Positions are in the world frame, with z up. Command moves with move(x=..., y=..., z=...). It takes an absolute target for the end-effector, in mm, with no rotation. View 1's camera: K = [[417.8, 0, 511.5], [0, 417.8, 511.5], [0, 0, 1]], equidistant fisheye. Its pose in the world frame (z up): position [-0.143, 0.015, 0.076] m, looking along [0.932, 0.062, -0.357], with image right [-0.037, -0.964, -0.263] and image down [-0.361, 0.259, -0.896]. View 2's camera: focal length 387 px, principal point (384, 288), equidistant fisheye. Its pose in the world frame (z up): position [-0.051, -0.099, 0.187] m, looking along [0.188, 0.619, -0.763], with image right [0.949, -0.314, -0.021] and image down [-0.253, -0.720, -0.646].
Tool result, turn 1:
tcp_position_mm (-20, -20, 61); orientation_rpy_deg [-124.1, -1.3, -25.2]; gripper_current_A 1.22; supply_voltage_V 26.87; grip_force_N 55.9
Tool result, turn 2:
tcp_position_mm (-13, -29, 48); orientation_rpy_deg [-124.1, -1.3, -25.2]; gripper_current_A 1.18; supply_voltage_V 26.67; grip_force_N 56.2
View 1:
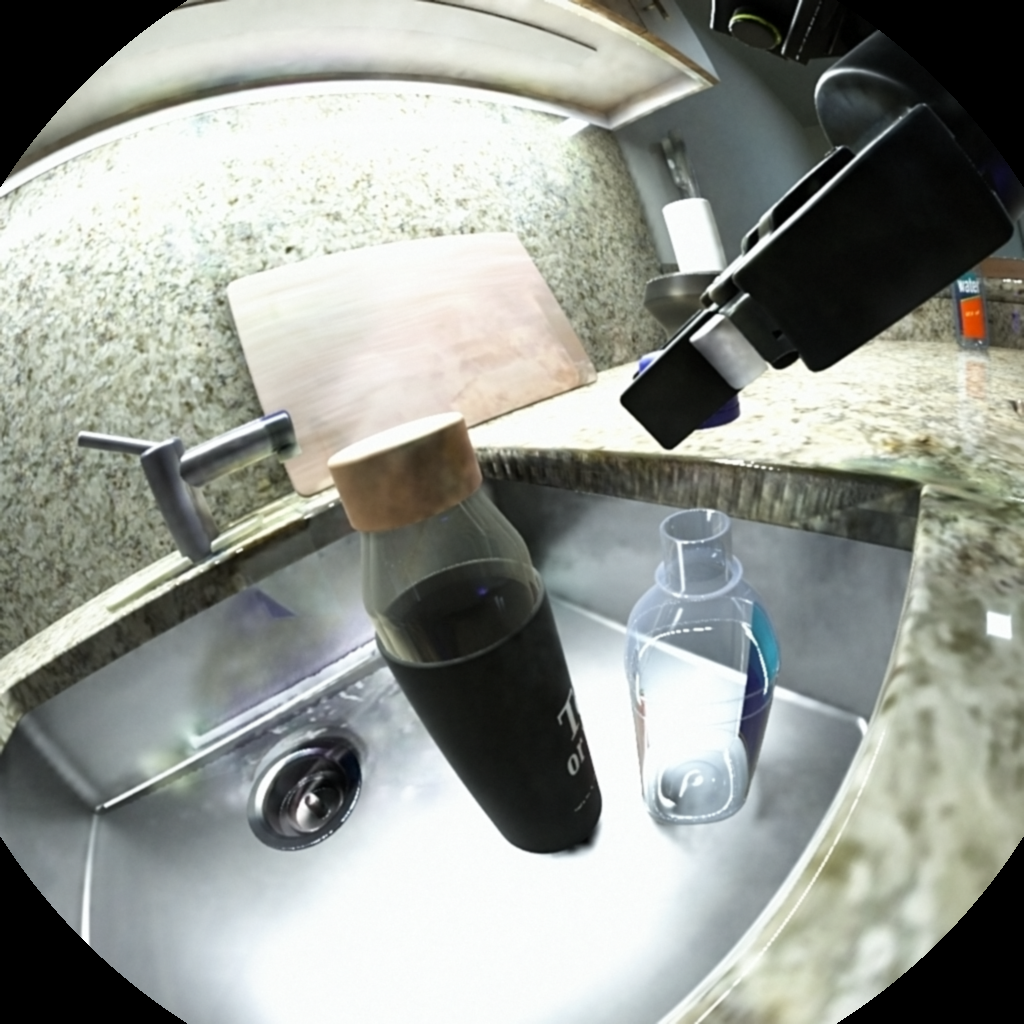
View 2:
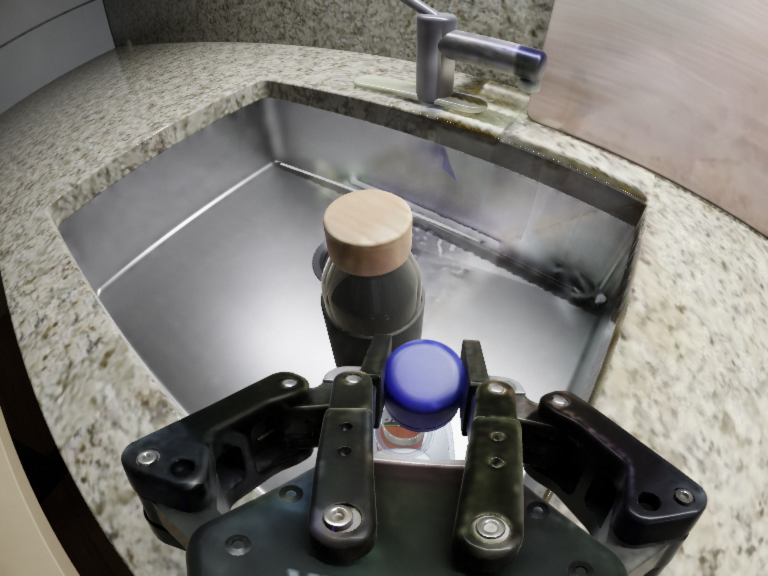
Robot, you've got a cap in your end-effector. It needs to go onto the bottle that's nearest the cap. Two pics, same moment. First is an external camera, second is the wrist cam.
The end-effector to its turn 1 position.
move(x=-20, y=-20, z=61)

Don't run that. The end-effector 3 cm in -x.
move(x=-43, y=-29, z=48)

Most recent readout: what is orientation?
[-124.1, -1.3, -25.2]
